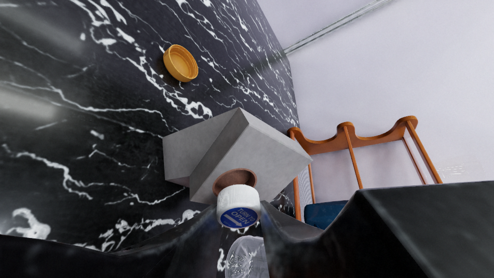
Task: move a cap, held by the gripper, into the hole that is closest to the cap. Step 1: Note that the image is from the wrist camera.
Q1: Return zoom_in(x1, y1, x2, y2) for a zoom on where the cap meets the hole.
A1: zoom_in(180, 150, 280, 250)
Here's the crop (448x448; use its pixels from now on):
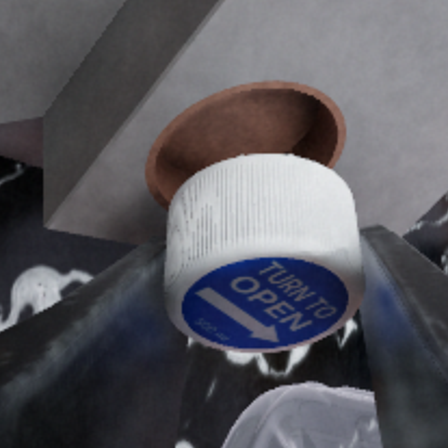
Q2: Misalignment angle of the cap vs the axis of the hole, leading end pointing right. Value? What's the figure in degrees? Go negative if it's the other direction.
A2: 12
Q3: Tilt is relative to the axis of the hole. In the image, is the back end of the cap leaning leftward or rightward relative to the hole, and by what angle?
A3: Leftward, 12°
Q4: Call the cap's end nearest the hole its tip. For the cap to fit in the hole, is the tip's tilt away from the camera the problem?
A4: Yes
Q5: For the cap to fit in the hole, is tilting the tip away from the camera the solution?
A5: No
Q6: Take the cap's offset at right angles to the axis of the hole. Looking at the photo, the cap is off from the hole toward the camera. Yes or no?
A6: No
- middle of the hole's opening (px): (249, 156)
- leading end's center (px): (262, 213)
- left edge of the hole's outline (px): (157, 186)
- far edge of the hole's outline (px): (264, 210)
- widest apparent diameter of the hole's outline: 190 px
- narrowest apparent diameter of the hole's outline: 120 px
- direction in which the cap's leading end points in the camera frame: [-0.08, -0.57, 0.82]
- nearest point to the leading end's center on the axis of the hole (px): (259, 190)
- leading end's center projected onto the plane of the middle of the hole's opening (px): (252, 179)
